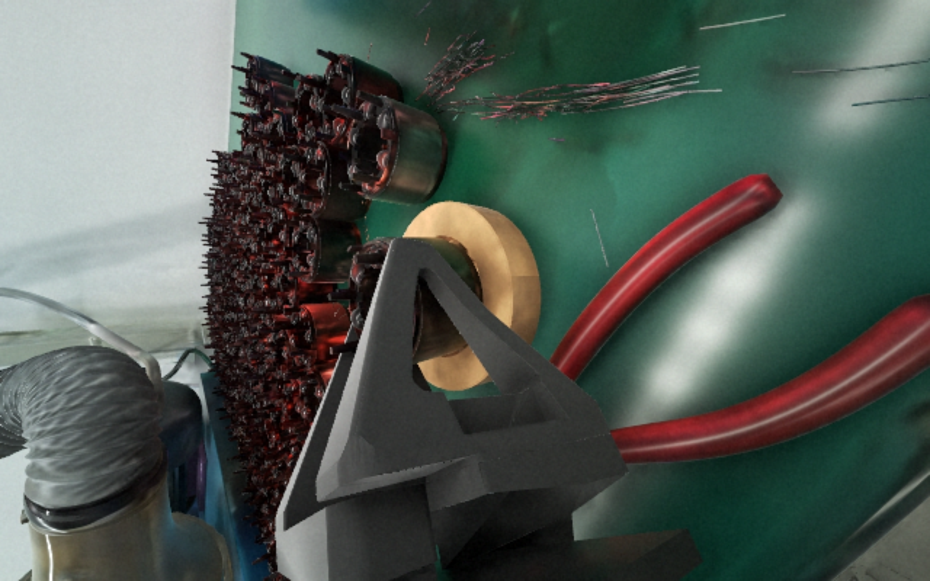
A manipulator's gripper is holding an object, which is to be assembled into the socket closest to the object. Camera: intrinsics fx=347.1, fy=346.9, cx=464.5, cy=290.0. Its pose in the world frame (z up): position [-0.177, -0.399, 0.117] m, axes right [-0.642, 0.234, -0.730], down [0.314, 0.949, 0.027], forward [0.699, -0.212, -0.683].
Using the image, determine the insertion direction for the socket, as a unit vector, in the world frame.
[0.00, 0.00, -1.00]

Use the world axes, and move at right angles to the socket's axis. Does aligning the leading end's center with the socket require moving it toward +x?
yes

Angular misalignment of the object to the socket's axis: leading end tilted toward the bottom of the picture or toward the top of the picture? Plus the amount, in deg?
up, 4 degrees

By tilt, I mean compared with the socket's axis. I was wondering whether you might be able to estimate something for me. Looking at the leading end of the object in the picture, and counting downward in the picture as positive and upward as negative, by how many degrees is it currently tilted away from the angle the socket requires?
-4°

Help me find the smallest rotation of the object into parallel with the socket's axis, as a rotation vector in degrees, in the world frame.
[4, -2, 0]

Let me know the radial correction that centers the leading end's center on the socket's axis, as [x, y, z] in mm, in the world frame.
[7.3, -1.6, 0.0]

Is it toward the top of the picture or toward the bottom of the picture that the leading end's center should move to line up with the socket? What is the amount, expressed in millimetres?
down, 0.5 mm

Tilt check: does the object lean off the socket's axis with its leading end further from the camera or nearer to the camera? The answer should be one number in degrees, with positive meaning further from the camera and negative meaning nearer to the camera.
-1

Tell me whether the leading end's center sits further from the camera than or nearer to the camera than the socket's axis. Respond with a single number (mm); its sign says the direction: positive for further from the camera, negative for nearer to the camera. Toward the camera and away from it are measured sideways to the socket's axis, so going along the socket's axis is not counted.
-7.5

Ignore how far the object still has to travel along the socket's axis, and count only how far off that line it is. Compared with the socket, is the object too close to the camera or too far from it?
Too close
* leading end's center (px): (444, 295)
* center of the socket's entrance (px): (439, 296)
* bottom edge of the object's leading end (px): (450, 347)
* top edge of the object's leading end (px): (439, 241)
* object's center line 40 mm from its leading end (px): (357, 307)
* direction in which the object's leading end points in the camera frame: [0.73, -0.10, 0.68]
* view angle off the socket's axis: 51 degrees
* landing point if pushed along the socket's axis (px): (449, 294)
